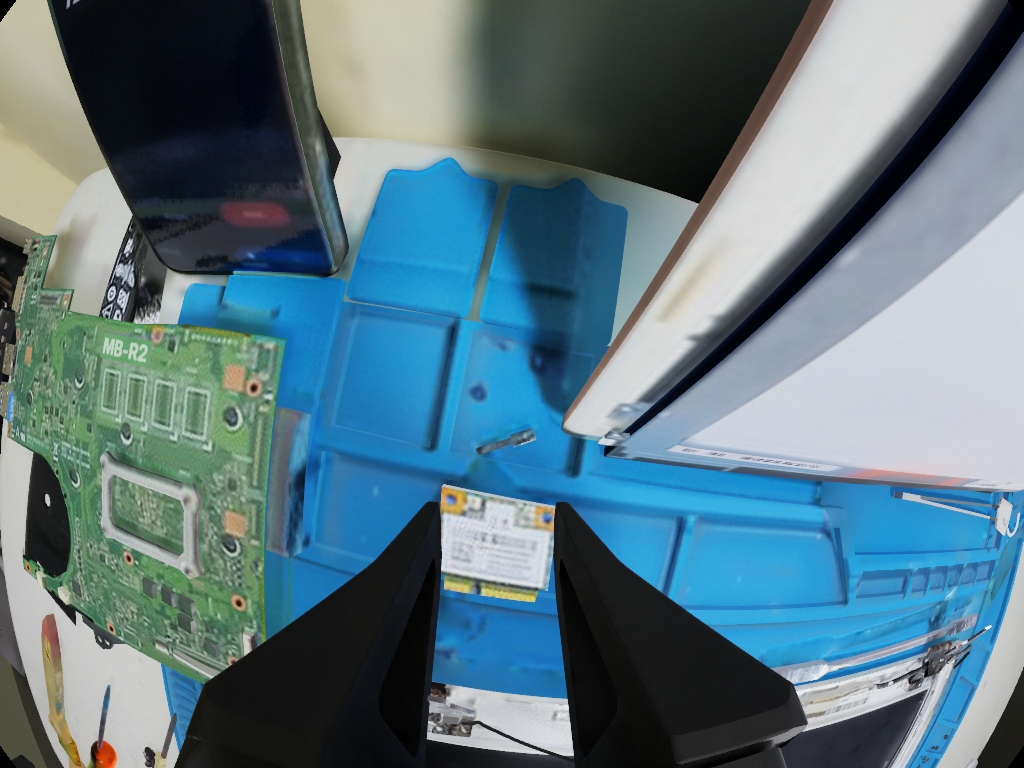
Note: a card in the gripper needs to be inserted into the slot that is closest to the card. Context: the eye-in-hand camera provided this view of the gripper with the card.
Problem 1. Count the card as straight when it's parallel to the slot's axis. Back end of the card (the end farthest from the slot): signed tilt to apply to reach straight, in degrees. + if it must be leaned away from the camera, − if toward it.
-3°

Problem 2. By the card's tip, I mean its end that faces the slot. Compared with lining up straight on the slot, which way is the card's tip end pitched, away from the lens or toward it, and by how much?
Toward the lens, 3°

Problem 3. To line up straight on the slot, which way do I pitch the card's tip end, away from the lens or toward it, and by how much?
Away from the lens, 3°
